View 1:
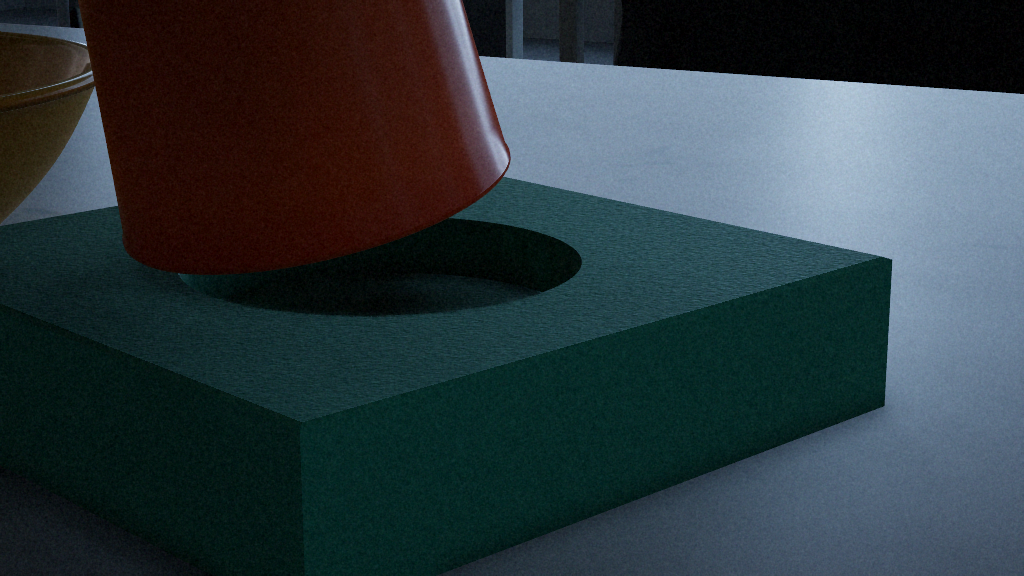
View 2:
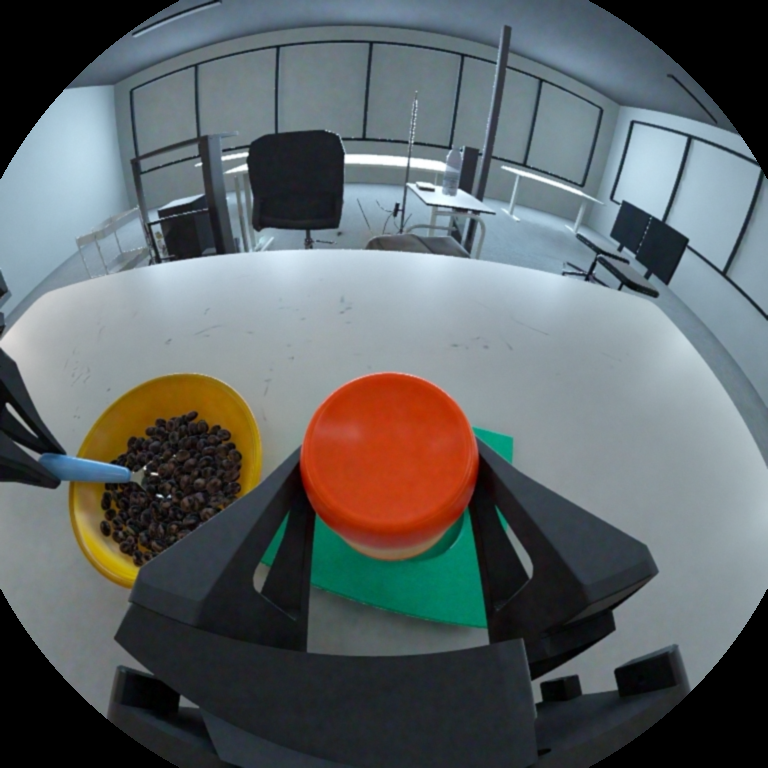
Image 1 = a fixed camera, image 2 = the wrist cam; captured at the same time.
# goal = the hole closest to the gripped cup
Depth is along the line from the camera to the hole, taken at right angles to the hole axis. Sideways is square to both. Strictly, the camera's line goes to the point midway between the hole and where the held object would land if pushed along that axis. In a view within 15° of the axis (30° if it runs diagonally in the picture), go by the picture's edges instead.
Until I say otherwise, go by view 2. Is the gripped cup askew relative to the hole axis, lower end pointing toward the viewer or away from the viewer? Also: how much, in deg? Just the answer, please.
13° away
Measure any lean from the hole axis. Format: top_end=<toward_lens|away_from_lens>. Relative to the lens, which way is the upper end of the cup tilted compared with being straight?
top_end=toward_lens
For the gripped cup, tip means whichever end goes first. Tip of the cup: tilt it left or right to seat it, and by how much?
Left by 2°
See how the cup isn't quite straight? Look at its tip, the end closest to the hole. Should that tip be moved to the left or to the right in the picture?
Left
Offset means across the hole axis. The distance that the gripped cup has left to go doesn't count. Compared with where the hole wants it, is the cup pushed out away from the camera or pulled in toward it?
Pulled in
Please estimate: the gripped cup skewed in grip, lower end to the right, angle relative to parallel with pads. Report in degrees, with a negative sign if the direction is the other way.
0
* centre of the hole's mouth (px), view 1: (381, 260)
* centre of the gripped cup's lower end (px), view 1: (318, 198)
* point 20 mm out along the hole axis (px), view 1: (378, 148)
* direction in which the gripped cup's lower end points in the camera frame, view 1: [0.19, 0.91, 0.36]
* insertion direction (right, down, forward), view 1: [0.00, 0.97, 0.26]
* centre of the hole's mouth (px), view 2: (411, 502)
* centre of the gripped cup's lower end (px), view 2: (391, 497)
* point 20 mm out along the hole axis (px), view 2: (417, 489)
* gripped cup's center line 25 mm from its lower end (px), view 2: (391, 488)
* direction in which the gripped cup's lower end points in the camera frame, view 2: [0.03, 0.52, 0.85]
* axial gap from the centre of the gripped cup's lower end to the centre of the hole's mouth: 10.0 mm
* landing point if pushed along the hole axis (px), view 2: (389, 503)
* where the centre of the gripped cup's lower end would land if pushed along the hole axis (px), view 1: (320, 252)
